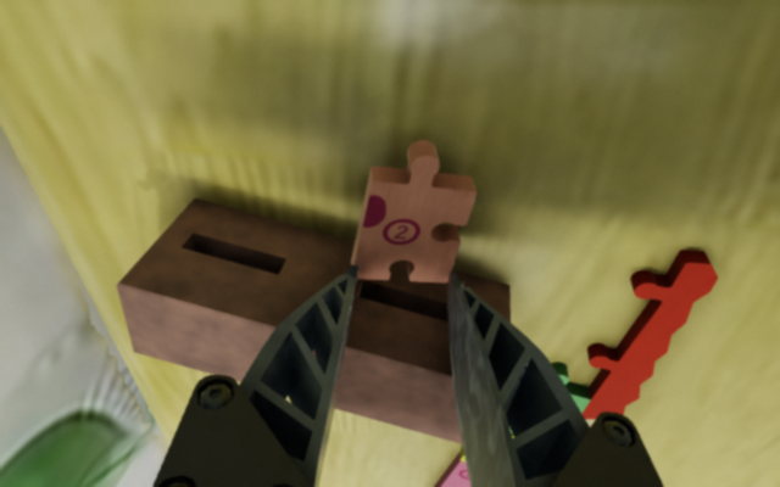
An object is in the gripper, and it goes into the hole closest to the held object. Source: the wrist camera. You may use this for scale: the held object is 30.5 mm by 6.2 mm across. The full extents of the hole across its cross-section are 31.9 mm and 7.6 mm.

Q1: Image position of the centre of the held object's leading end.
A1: [399, 273]
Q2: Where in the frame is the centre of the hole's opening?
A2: [408, 301]
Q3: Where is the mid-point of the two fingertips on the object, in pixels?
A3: [406, 254]
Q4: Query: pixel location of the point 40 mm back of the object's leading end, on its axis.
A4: [431, 174]
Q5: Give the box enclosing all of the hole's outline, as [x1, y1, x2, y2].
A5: [357, 280, 457, 323]
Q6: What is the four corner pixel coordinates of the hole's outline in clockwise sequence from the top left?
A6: [362, 280], [457, 306], [455, 323], [357, 296]
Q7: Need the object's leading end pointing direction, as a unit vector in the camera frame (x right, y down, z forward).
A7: [-0.19, 0.67, 0.72]
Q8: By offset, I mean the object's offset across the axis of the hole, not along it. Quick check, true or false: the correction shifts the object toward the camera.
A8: True
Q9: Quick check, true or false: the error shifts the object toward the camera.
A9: False
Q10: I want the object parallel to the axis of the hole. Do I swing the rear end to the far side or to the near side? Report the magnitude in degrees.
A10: far side, 5.6 degrees
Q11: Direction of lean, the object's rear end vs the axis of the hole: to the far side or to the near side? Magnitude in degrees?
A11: near side, 5.6 degrees
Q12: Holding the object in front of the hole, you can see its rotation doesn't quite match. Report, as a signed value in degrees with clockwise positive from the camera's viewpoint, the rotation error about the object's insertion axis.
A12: -16.9 degrees
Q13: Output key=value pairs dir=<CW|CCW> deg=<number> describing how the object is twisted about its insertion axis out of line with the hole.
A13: dir=CCW deg=16.9
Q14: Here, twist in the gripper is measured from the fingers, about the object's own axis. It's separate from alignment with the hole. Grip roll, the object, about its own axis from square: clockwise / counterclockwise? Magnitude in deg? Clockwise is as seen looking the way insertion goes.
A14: counterclockwise, 8.0 degrees
